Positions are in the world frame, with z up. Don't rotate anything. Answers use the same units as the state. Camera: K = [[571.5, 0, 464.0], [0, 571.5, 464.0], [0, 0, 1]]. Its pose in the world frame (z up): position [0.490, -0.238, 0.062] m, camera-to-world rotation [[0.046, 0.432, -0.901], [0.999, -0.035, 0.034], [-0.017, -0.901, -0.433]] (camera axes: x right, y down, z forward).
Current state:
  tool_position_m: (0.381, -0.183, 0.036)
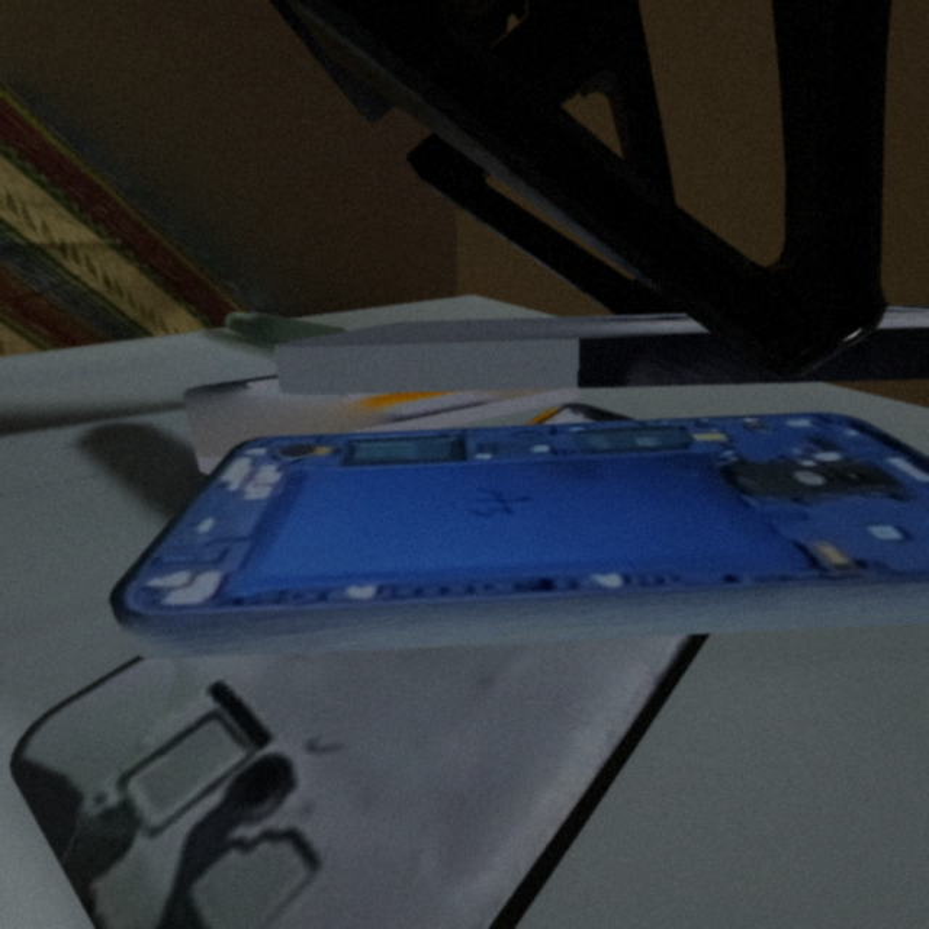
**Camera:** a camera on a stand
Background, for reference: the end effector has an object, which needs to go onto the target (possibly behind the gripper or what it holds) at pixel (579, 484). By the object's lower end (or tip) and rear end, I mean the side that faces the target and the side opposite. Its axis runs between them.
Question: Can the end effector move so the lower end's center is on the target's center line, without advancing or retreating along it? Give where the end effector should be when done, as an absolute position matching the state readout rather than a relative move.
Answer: (0.378, -0.203, 0.036)
